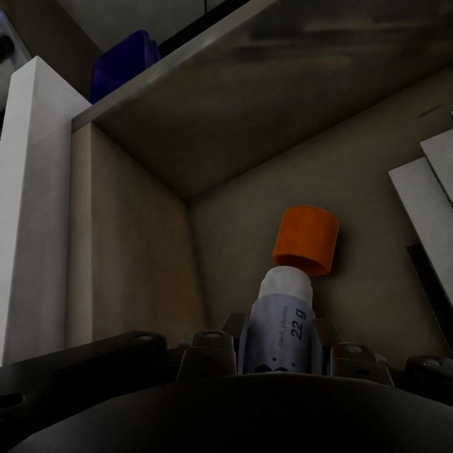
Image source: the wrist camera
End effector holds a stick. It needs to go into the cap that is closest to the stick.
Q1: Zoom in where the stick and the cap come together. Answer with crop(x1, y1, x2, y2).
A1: crop(220, 230, 390, 400)
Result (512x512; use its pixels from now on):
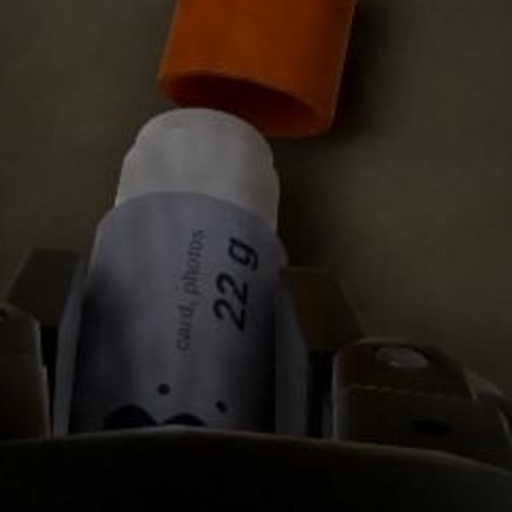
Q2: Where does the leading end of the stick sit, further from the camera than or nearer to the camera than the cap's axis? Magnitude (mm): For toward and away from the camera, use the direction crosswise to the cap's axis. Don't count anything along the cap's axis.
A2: 0.2 mm further
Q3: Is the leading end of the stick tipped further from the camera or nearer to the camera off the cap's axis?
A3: Further
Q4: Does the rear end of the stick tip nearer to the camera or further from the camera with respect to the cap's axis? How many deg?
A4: 26.5° nearer
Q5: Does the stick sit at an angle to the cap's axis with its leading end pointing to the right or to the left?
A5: Left
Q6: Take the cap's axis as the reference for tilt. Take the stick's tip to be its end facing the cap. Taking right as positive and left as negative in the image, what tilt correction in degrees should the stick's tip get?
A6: 4.2°
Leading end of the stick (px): (203, 156)
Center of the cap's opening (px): (242, 106)
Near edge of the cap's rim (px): (249, 81)
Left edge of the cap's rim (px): (165, 87)
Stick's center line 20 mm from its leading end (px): (188, 264)
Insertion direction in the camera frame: [0.27, -0.90, 0.35]
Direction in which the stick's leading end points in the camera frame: [0.21, -0.65, 0.73]
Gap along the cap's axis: 9.1 mm
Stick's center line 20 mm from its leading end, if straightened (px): (172, 286)
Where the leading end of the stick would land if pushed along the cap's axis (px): (216, 100)
